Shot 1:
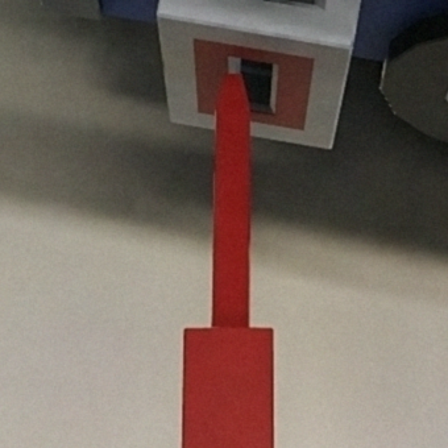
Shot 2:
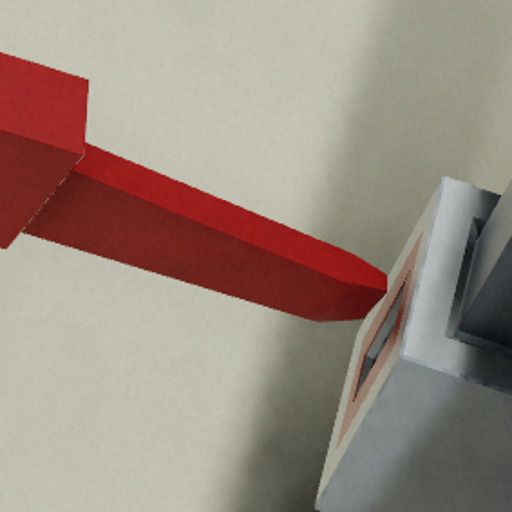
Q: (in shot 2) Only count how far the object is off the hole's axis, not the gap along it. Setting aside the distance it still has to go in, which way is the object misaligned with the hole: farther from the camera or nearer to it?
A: Nearer

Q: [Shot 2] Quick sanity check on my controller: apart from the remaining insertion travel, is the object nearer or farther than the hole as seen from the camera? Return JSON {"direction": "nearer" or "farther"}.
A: {"direction": "nearer"}

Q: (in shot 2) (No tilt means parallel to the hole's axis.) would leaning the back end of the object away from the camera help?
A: yes

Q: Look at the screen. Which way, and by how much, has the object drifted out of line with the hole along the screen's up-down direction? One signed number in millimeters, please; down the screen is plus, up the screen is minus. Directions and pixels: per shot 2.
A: -3.7 mm

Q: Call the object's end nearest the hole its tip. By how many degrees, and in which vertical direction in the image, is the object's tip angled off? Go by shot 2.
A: 2° up

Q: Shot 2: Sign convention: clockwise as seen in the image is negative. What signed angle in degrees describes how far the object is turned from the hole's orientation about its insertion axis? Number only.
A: 3

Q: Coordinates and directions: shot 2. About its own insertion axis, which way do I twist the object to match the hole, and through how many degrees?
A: Clockwise, through 3 degrees.
